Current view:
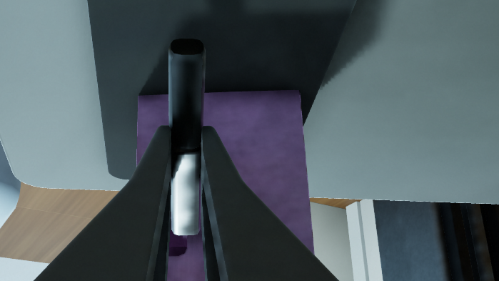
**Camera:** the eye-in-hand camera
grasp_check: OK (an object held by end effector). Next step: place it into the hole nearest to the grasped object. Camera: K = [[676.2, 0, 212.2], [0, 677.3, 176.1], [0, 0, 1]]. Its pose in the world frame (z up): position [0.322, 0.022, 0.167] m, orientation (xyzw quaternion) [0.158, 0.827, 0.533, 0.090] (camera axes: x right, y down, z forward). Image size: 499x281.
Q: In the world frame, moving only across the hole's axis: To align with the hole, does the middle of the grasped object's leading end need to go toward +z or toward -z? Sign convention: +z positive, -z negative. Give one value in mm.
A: 1
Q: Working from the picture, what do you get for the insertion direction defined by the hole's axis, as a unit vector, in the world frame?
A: [0.32, 0.95, 0.00]
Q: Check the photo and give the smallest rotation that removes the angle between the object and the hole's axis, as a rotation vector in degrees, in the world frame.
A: [-24, 8, 4]
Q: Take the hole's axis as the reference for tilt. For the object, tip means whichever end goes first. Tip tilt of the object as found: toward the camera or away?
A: As found, the tip is tilted 23° toward the camera.
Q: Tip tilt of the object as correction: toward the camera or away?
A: As correction, the tip should be tilted 23° away from the camera.
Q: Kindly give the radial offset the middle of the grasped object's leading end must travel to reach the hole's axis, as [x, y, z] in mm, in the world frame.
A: [5.7, -1.9, 0.5]
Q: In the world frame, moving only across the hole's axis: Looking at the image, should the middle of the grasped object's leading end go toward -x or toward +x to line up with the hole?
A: +x
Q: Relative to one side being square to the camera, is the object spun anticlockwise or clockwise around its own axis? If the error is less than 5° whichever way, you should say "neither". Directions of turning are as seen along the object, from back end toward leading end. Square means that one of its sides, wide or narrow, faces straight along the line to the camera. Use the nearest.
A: neither
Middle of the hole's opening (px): [168, 237]
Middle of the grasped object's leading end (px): [185, 226]
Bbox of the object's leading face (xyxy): [171, 215, 200, 236]
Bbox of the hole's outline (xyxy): [149, 219, 187, 256]
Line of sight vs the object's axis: 45°
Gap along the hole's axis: 8 mm
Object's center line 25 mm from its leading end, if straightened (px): [178, 193]
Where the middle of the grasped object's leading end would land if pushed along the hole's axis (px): [187, 235]
